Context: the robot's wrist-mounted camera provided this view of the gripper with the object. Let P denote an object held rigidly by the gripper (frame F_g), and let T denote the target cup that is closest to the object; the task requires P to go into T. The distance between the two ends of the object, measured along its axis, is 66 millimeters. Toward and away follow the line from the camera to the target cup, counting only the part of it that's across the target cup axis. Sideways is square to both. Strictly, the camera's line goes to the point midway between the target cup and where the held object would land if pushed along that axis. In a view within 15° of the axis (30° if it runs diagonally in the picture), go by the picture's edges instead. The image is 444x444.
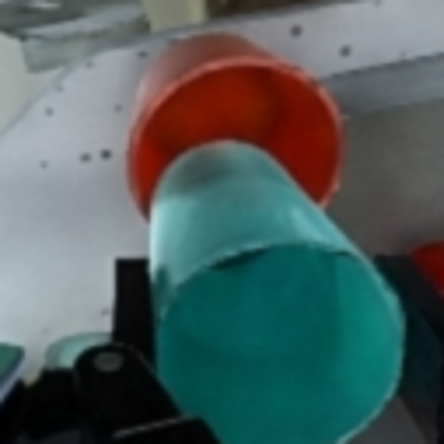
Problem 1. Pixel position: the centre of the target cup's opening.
x=238, y=162
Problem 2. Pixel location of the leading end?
x=221, y=205
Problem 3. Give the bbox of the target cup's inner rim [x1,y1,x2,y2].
[135, 65, 339, 250]
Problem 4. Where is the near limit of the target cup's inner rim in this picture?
x=201, y=74
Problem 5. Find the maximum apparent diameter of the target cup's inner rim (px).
207
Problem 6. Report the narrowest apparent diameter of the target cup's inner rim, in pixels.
180
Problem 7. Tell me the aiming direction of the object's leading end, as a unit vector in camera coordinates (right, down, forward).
[-0.05, -0.33, 0.94]
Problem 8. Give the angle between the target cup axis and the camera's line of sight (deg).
30
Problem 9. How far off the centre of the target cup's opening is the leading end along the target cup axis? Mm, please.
5 mm
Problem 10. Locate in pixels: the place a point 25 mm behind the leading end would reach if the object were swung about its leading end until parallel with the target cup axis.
x=242, y=259
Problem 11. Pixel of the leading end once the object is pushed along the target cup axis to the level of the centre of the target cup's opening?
x=218, y=196
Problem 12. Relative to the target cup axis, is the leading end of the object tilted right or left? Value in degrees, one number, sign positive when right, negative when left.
0
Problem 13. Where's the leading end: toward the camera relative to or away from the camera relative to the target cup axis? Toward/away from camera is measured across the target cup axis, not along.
Away
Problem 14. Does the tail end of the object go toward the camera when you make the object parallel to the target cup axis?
No
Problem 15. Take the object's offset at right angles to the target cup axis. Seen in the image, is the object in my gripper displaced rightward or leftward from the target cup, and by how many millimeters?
Leftward, 8 mm
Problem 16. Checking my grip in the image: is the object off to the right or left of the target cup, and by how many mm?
Left, 8 mm
